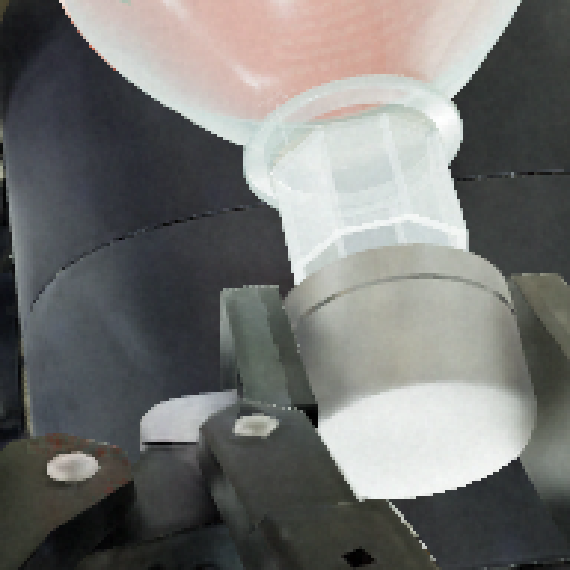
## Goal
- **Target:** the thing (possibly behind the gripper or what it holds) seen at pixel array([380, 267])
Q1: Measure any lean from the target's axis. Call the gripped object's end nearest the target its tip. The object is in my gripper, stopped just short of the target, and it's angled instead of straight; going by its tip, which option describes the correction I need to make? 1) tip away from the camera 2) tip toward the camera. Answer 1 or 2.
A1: 2
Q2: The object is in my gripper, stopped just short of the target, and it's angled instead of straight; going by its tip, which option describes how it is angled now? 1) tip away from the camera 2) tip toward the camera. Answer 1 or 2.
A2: 1
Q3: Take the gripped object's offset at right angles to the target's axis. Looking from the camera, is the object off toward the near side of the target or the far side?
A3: Near side
